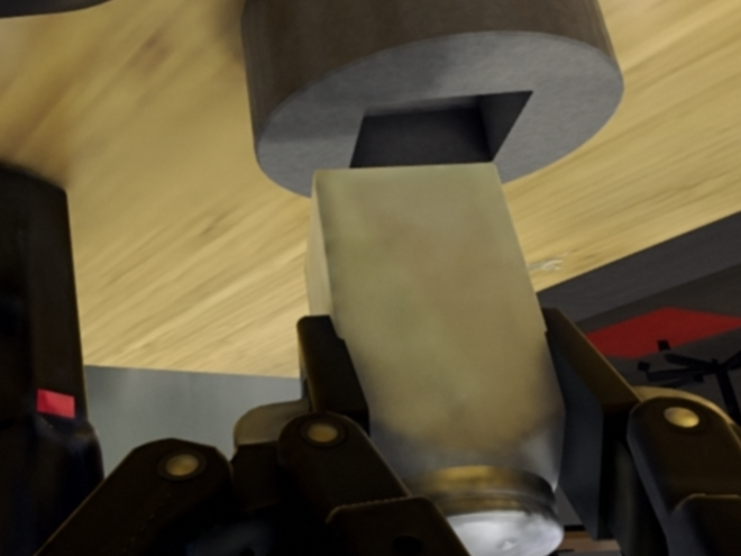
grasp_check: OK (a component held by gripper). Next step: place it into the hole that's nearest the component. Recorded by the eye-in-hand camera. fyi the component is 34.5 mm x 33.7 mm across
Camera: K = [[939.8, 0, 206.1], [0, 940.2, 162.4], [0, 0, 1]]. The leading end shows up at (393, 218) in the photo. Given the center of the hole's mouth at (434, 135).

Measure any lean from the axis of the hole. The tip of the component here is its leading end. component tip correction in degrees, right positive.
2
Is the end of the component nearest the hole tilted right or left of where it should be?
left
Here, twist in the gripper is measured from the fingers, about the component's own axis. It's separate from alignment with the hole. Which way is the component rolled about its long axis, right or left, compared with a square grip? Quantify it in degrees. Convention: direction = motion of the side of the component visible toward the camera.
Right, 2 degrees
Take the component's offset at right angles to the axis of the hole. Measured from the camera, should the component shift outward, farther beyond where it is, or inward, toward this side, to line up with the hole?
Outward
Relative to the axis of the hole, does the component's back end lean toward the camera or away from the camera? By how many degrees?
Toward, 15 degrees
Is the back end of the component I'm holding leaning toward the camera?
Yes.
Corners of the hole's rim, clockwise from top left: (366, 103), (534, 90), (492, 162), (347, 174)
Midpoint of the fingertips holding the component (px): (426, 358)
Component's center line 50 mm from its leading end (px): (442, 456)
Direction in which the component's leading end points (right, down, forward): [-0.04, -0.76, 0.65]
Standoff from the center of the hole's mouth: 25.0 mm
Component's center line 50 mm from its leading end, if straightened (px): (440, 476)
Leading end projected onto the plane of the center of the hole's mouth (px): (373, 110)
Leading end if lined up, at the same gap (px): (455, 237)
